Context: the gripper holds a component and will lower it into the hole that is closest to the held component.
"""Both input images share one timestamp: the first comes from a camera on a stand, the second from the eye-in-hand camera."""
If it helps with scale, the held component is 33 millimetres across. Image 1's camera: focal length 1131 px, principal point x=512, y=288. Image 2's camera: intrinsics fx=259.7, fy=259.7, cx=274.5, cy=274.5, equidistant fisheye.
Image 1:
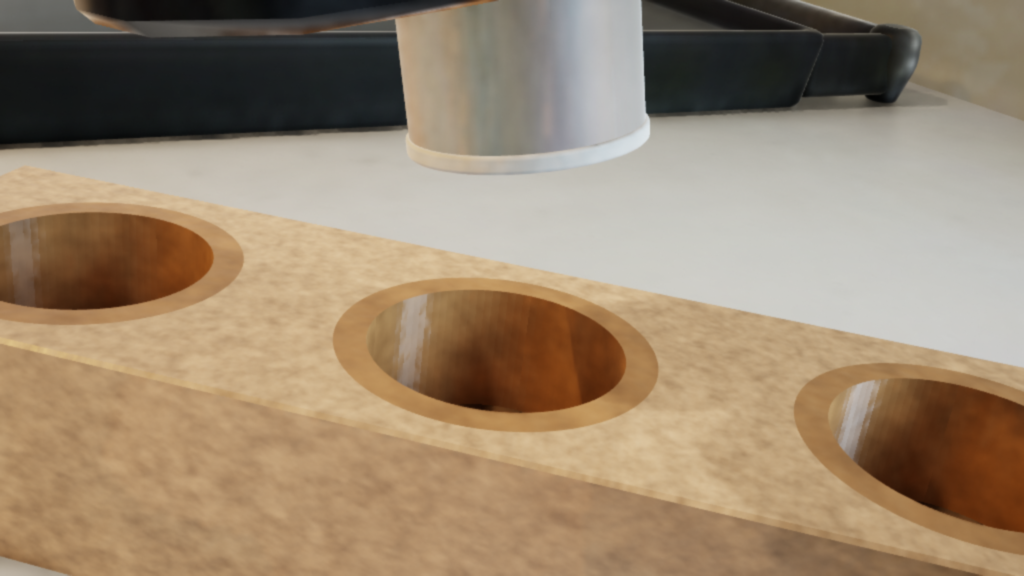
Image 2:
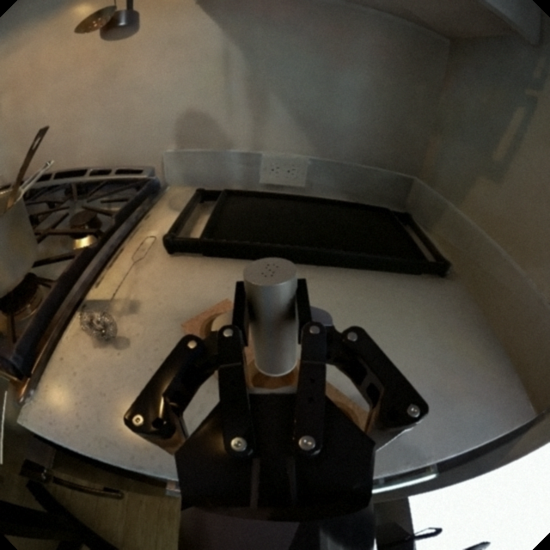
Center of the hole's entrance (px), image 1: x=497, y=345
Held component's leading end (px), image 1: x=528, y=141
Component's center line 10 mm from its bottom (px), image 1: x=522, y=67
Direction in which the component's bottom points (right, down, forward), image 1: [0.08, 0.93, 0.36]
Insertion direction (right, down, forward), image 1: [-0.11, 0.91, 0.41]
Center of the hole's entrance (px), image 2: x=272, y=376
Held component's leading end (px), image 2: x=275, y=359
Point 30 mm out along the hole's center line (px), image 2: x=275, y=358
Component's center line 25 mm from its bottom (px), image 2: x=274, y=337
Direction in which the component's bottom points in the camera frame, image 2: [0.05, 0.85, 0.52]
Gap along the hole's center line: 32 mm
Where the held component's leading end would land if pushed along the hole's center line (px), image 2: x=272, y=378
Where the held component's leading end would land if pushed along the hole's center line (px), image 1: x=502, y=352

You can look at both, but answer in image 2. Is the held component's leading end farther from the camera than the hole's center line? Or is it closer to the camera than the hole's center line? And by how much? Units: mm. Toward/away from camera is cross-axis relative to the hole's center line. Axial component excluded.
2 mm closer

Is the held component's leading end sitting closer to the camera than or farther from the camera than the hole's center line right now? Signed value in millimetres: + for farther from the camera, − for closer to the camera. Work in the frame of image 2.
-2

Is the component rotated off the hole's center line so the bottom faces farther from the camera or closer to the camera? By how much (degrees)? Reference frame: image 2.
7° closer

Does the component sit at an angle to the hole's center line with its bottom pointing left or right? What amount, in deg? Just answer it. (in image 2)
9° right

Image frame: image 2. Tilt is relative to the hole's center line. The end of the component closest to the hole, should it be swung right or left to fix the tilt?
It should be swung left.

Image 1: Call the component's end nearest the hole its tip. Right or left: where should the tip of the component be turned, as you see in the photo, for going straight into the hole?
left
